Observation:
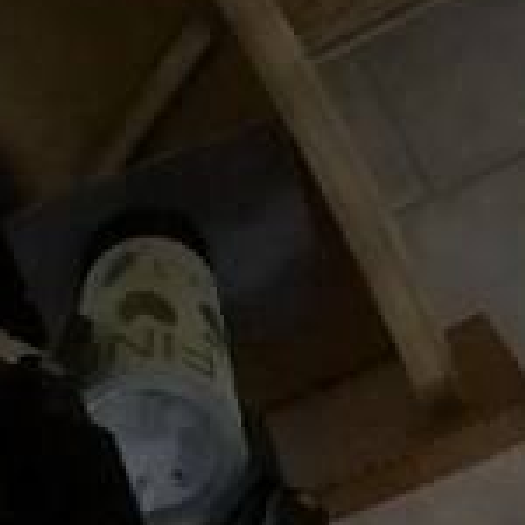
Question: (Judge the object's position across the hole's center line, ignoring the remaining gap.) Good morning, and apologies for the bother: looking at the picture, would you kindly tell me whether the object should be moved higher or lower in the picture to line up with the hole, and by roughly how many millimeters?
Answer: Higher, by 2.8 mm

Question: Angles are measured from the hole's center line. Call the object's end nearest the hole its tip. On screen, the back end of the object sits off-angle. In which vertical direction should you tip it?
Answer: Up

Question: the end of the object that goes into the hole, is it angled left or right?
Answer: right

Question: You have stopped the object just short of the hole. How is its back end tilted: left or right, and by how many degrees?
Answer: Left, 2.7°

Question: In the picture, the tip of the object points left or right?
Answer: right
